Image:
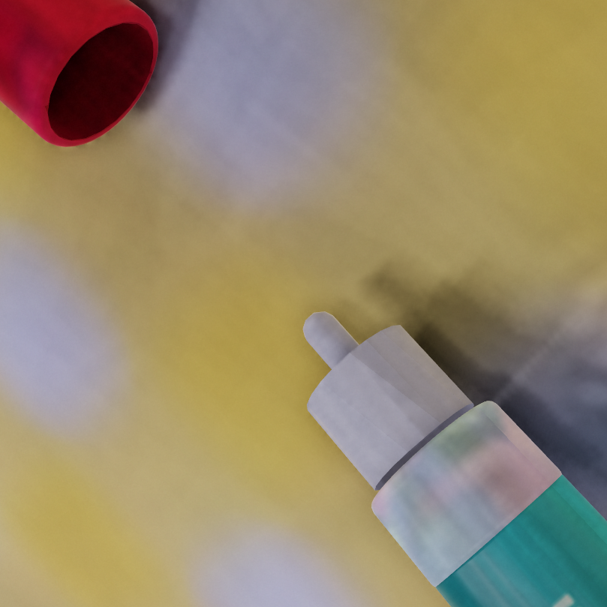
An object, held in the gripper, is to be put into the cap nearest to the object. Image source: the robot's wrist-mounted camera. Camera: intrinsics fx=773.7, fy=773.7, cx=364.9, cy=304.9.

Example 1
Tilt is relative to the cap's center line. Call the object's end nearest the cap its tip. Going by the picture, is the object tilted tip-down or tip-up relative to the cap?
tip-up
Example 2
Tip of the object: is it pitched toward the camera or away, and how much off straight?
Away, 11°
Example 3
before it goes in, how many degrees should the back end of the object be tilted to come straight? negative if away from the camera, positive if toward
-11°
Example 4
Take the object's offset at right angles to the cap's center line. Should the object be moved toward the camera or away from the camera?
toward the camera
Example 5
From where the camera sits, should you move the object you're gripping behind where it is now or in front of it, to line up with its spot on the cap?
In front
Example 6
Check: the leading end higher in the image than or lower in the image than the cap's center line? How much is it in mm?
lower, 5.1 mm
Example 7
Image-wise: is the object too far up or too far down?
Too far down
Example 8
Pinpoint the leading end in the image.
(309,316)
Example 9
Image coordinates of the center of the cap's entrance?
(102,83)
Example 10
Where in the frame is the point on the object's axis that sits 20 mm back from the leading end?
(443,468)
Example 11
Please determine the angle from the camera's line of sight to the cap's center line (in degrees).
60°
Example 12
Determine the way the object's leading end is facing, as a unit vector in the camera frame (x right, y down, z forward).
[-0.65, -0.70, 0.30]
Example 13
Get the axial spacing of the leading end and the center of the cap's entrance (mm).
30.6 mm
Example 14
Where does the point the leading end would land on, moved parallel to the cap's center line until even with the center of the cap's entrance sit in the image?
(86,135)
